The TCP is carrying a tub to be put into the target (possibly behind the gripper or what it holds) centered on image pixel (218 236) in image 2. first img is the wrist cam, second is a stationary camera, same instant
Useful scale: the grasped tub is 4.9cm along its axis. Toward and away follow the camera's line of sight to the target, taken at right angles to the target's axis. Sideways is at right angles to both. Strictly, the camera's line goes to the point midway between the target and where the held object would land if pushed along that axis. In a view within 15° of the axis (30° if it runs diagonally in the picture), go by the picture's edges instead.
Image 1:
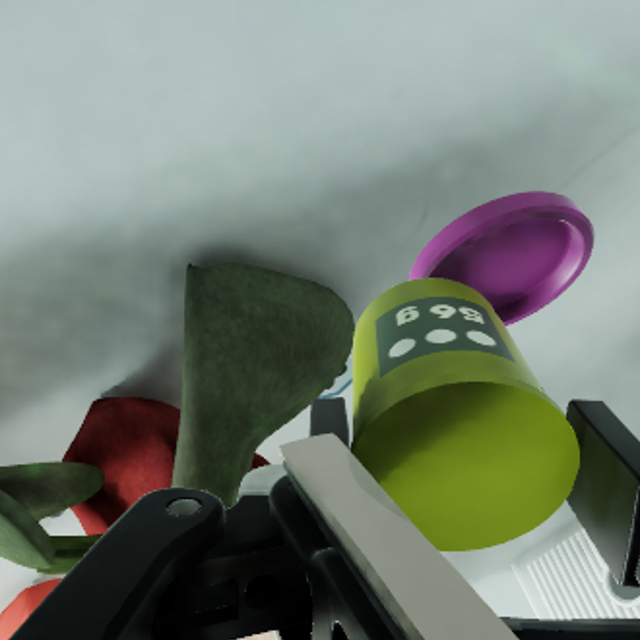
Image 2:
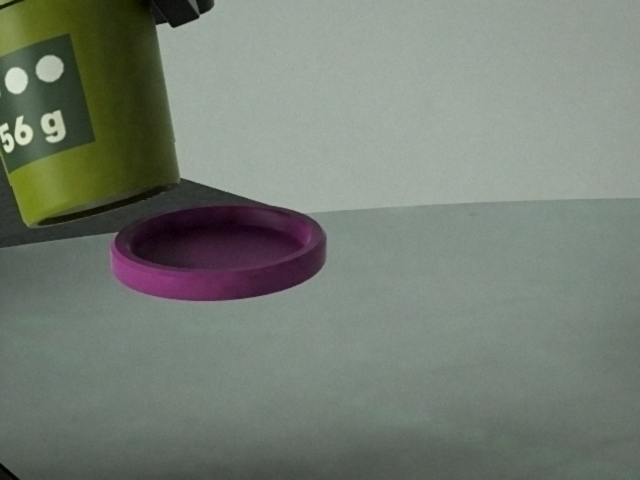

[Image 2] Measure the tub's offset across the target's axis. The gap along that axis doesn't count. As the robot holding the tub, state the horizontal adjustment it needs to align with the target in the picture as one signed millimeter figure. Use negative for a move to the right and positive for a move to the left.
-25.7 mm
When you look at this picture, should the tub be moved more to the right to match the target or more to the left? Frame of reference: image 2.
right
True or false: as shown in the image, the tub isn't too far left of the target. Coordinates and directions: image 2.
False
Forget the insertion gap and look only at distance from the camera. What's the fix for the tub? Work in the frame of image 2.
Move it away from the camera.
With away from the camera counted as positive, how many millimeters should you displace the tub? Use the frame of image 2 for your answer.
1.8 mm
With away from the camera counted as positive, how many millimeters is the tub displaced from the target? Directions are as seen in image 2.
-1.8 mm
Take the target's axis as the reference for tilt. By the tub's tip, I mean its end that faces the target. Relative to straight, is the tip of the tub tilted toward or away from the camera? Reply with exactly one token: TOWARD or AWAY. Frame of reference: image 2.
TOWARD
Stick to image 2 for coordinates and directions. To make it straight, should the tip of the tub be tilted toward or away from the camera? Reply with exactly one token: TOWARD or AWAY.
AWAY
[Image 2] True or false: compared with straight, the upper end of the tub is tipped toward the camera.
False
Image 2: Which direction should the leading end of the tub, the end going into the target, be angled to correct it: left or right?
left
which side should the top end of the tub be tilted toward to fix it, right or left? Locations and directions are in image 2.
right
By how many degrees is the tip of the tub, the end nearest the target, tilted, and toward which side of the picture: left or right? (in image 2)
13° to the right
